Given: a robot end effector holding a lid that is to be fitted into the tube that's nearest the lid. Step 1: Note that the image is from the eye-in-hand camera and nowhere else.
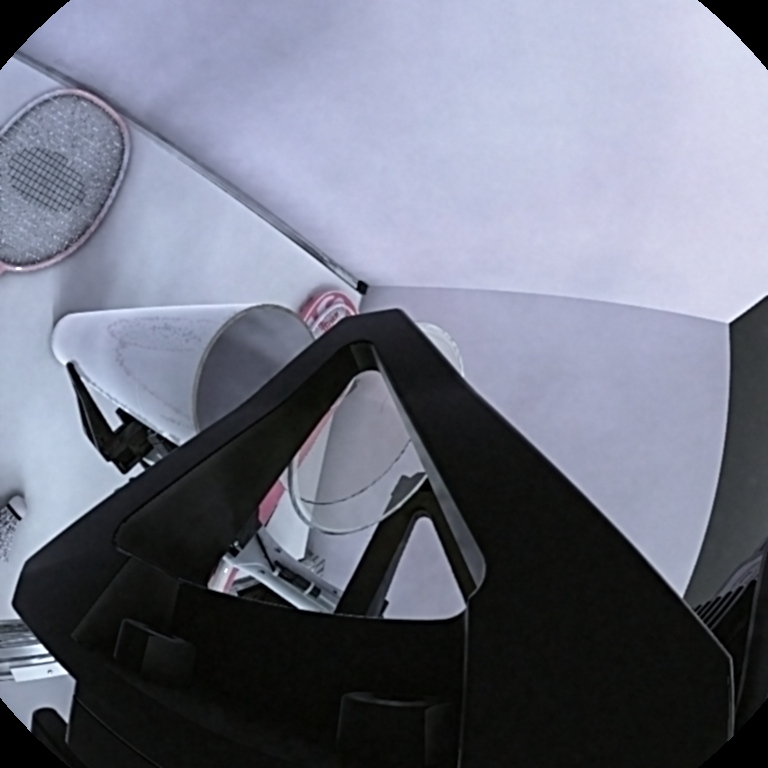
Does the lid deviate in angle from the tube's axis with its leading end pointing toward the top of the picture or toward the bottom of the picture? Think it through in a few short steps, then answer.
Leading end at [362, 418]
10 mm back along its center line: [385, 433]
If it were straight, that would be at [392, 425]
The difference has a component of 9.4 px toward the bottom of the picture
At about 3.52 px/mm, that's 9.4 / 3.52 = 2.7 mm
Its back end leans asin(2.7 / 10) = 16° that way, so its leading end points toward the top of the picture
Answer: up
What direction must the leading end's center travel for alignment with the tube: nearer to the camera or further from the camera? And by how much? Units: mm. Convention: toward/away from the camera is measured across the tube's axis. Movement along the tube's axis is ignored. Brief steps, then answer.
Leading end at [362, 418], tube at [268, 394]
Gap along the axis ≈ 40.3 mm
Pushed straight in, it lands at [269, 396]
Its miss has a component of 1.0 px further from the camera
Scale that way ≈ 1.93 px/mm
Offset = 1.0 / 1.93 = 0.5 mm
Answer: 0.5 mm nearer
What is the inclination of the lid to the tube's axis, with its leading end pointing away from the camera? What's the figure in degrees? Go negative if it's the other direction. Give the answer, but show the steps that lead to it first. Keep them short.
Leading end at [362, 418]
10 mm back along its center line: [385, 433]
If it were straight, that would be at [392, 425]
The difference has a component of 2.7 px nearer to the camera
At about 1.5 px/mm, that's 2.7 / 1.5 = 1.8 mm
Its back end leans asin(1.8 / 10) = 10° that way, so its leading end points further from the camera
Answer: 10
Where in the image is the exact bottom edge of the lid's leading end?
[323, 503]
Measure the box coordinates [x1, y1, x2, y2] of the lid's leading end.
[270, 317, 428, 503]
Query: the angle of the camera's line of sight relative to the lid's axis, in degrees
51
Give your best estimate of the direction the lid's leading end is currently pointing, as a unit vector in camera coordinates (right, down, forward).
[-0.69, -0.36, 0.62]
